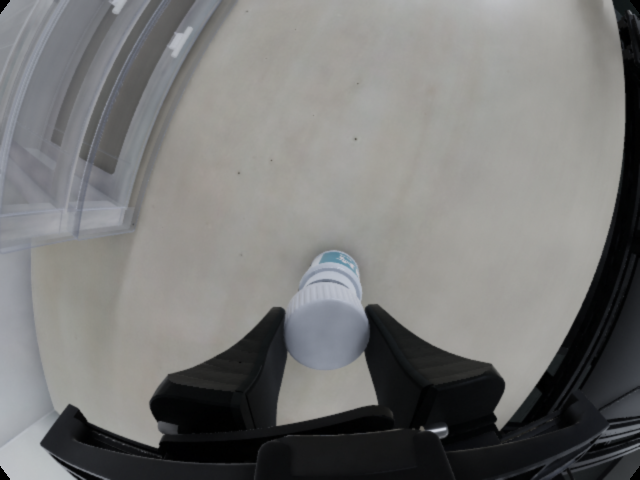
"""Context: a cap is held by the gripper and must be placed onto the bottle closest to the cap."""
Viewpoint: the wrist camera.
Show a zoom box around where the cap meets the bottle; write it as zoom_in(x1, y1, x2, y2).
zoom_in(280, 250, 410, 380)
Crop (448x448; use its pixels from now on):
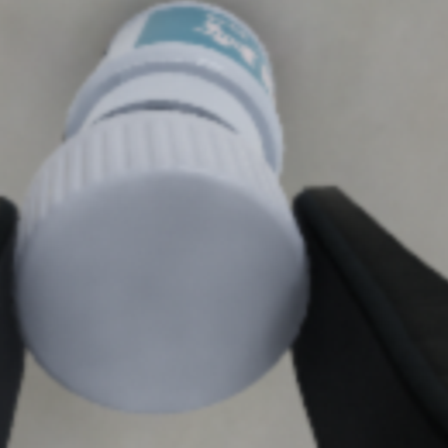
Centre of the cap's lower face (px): (153, 232)
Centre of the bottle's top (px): (161, 200)
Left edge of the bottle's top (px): (58, 177)
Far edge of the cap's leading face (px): (128, 340)
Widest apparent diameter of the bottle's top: 210 px
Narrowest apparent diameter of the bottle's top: 192 px
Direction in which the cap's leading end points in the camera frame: [-0.05, -0.20, 0.98]
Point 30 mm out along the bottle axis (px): (141, 293)
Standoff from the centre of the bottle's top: 12.8 mm
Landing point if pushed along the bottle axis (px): (161, 197)
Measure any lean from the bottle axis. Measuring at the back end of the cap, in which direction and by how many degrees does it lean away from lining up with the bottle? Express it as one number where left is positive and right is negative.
-9°
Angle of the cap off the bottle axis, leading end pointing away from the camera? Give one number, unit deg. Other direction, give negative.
-3
